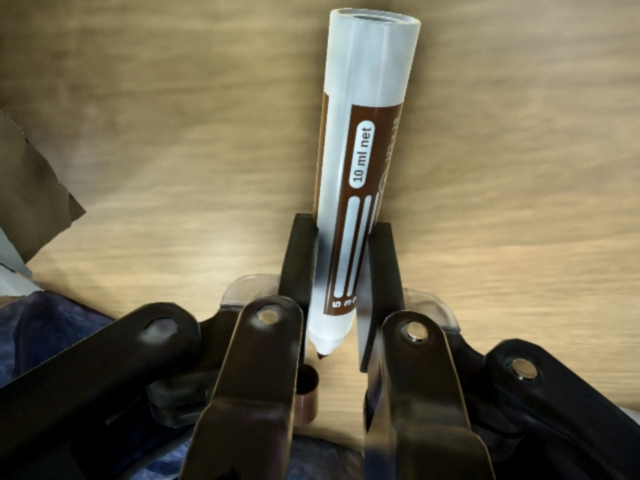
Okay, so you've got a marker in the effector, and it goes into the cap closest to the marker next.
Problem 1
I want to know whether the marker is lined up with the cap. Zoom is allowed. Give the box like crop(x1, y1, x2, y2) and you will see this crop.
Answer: crop(220, 280, 390, 450)
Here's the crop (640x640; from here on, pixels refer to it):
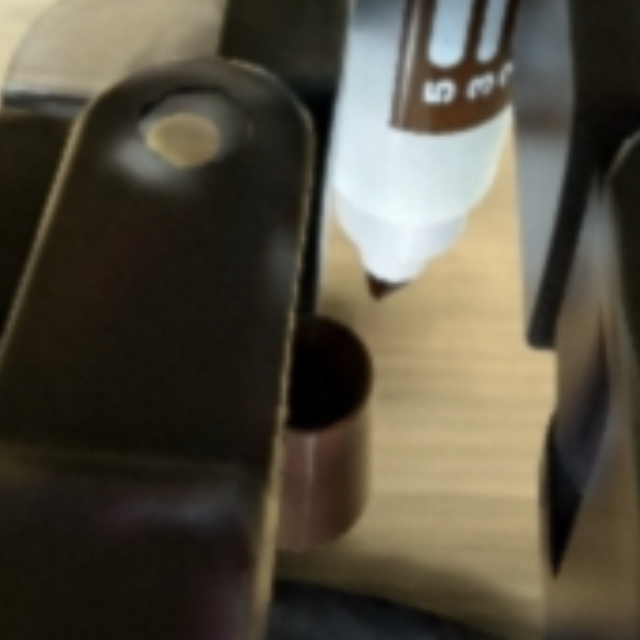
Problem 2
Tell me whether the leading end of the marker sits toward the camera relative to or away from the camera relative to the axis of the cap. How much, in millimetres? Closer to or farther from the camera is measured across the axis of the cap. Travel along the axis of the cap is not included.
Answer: Toward, 4.8 mm
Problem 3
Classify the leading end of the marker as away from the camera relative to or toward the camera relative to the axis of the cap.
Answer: Toward
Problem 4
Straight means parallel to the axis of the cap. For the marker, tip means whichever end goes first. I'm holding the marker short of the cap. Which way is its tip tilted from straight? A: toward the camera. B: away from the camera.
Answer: A
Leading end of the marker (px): x=390, y=291
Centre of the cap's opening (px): x=306, y=371
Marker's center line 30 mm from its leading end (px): x=423, y=81
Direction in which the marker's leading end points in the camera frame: [-0.09, 0.79, 0.60]
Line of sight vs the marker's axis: 36 deg
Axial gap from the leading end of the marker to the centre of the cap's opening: 24.2 mm
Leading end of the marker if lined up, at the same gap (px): x=320, y=241
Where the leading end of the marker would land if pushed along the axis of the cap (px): x=370, y=420
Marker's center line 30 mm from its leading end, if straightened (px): x=423, y=89
